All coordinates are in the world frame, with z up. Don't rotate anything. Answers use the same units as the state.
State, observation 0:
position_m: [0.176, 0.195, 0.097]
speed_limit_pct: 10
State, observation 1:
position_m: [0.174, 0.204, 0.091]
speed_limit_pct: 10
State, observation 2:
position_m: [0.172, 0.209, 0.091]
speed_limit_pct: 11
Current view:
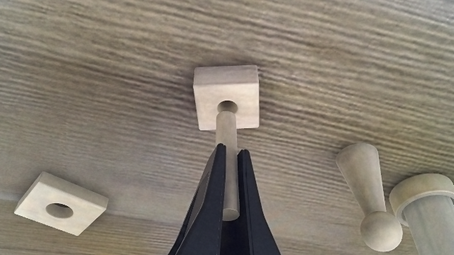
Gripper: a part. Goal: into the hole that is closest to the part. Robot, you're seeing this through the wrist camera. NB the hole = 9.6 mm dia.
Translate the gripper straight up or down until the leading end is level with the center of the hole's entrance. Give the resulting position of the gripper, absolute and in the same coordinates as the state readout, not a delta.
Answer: [0.172, 0.209, 0.078]
